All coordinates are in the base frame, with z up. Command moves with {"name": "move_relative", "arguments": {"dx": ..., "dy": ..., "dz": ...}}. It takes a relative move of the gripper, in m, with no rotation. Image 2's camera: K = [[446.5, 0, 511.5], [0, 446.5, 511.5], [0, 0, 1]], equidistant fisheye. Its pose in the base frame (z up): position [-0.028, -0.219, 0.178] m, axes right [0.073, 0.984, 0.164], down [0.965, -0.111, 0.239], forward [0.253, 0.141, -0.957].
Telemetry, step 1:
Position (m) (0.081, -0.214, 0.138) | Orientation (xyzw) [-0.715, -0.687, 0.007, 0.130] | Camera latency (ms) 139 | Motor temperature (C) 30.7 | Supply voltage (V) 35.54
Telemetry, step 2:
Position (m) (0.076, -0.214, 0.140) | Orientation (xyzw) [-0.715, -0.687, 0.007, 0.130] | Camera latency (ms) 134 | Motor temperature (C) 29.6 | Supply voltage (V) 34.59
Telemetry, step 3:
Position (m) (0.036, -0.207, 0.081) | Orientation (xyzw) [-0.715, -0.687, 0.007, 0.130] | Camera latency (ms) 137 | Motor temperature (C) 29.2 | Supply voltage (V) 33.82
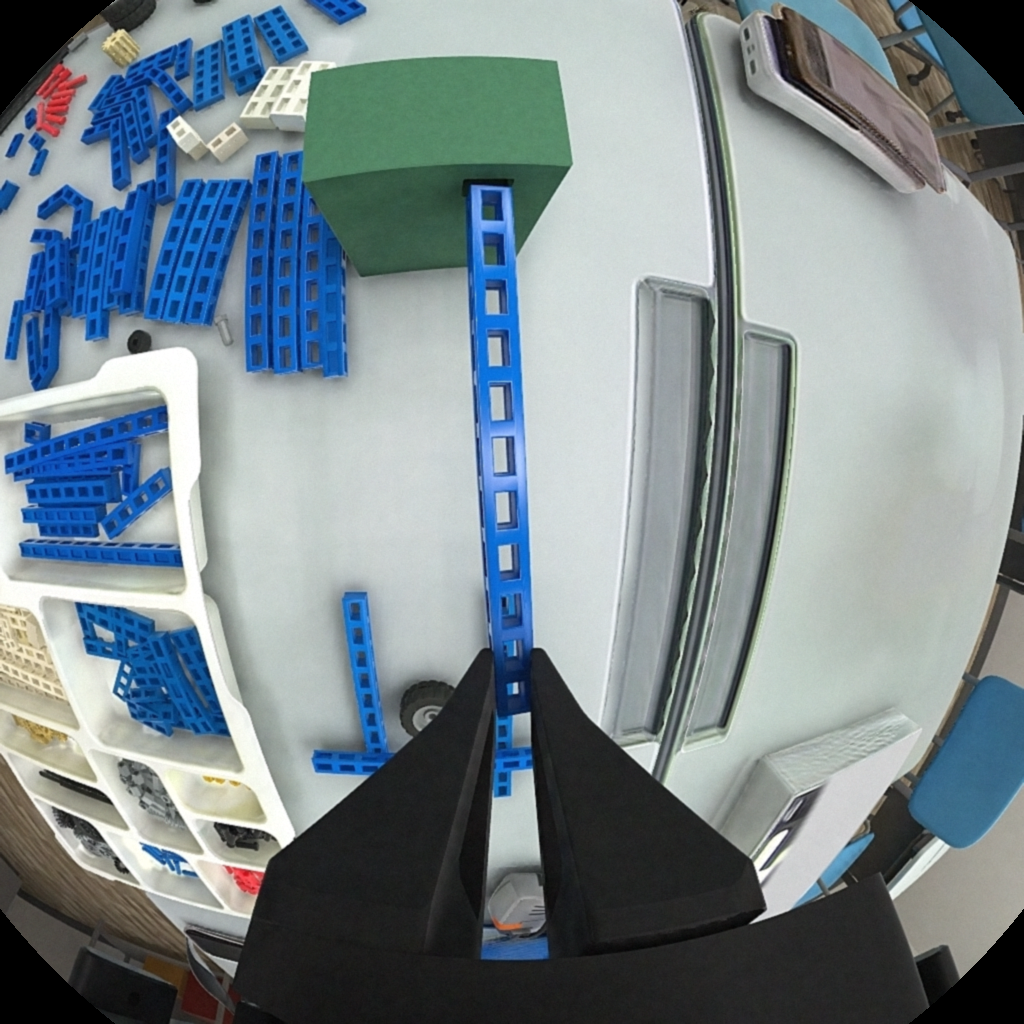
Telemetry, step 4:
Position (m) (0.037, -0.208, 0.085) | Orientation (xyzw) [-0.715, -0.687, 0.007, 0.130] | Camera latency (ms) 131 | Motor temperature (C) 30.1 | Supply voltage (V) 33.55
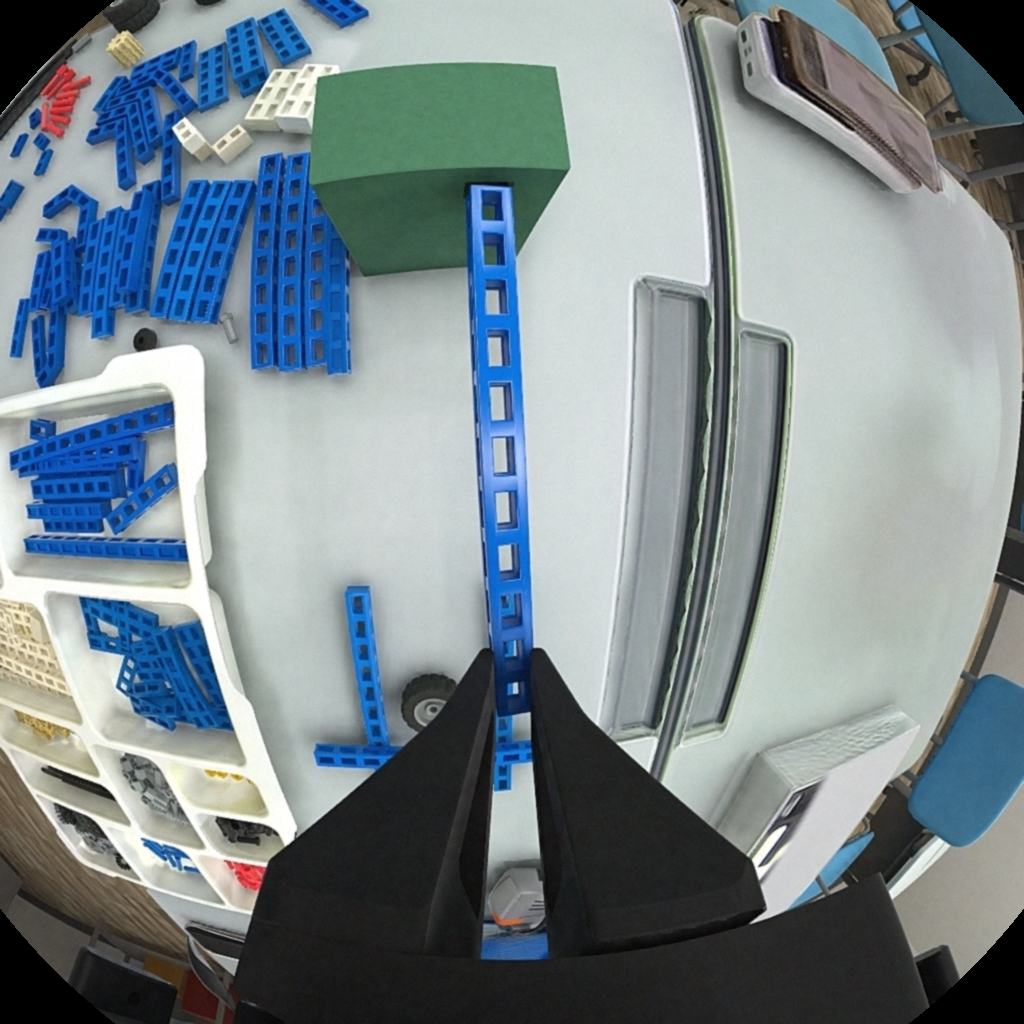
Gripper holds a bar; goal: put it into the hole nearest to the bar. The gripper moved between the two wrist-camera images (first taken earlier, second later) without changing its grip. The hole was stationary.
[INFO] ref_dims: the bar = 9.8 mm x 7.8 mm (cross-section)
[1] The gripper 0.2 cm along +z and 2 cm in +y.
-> {"name": "move_relative", "arguments": {"dx": 0.000, "dy": 0.020, "dz": 0.002}}

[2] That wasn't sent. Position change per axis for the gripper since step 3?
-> (0.001, -0.001, 0.004)

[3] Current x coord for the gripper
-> 0.037
